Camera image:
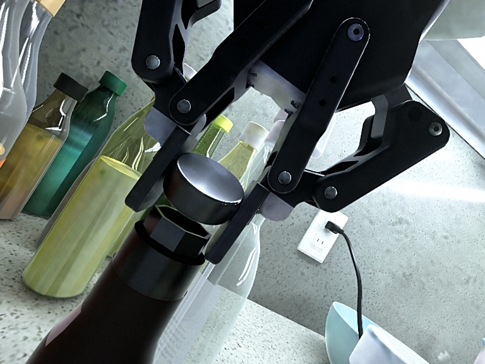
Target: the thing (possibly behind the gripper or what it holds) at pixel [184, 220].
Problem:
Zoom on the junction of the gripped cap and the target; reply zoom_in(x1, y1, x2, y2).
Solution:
zoom_in(130, 130, 260, 260)
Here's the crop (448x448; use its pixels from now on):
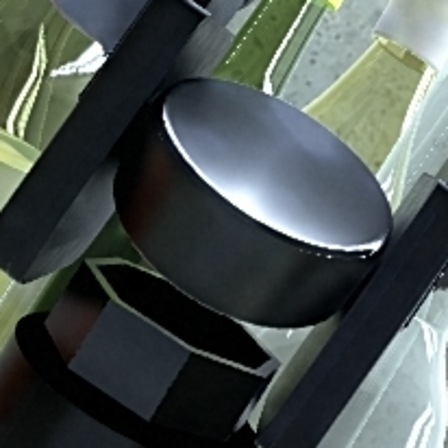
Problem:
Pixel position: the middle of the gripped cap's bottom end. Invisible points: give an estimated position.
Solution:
(235, 233)
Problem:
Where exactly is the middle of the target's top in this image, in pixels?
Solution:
(187, 313)
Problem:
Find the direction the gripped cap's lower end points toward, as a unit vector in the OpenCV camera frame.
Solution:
[-0.55, 0.74, 0.40]
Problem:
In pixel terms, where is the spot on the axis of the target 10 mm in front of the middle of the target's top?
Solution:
(231, 243)
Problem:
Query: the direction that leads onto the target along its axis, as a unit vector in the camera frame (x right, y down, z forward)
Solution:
[-0.53, 0.85, -0.03]
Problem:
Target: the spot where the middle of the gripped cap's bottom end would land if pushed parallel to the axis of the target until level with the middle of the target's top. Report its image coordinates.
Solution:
(188, 308)
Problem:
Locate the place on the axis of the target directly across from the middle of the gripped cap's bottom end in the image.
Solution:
(235, 236)
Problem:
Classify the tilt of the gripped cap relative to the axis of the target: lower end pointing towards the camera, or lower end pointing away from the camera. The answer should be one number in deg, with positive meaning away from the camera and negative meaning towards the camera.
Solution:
26.0
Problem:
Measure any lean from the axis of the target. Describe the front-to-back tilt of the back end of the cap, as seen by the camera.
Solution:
Leaning toward the camera
